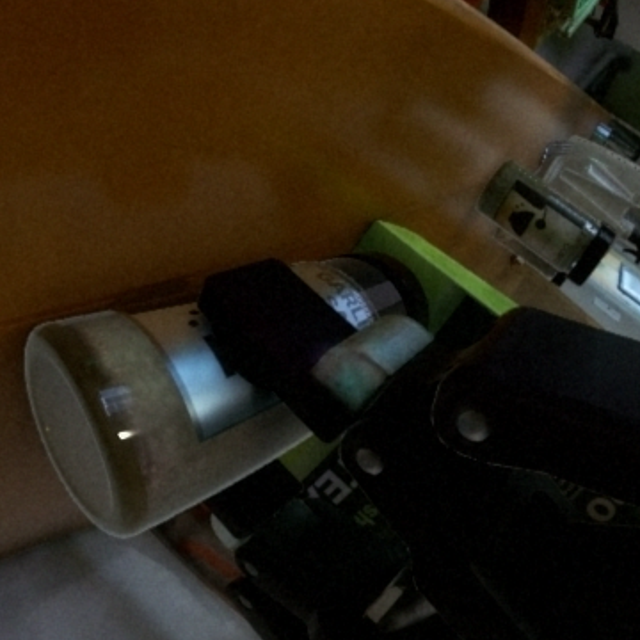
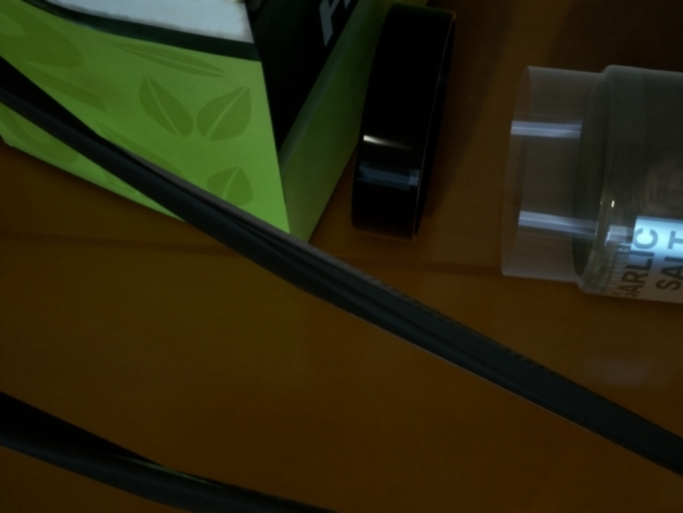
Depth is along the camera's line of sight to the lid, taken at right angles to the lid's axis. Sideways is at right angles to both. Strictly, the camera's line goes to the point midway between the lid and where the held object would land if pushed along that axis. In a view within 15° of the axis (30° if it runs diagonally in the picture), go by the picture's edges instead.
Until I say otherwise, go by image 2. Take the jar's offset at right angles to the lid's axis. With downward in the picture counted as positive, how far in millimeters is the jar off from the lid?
+5.3 mm

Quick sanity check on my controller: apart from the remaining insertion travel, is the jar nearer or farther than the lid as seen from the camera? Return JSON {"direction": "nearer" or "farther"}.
{"direction": "nearer"}

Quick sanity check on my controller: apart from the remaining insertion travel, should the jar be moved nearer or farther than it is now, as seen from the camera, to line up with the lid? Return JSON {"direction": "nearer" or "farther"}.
{"direction": "farther"}

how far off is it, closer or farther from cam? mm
closer, 7.3 mm

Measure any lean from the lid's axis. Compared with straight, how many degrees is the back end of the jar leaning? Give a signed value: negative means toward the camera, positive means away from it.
+5°

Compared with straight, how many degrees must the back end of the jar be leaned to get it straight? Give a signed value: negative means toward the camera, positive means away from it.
-5°

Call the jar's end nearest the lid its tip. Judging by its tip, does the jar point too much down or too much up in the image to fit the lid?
down

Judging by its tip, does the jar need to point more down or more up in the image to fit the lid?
up
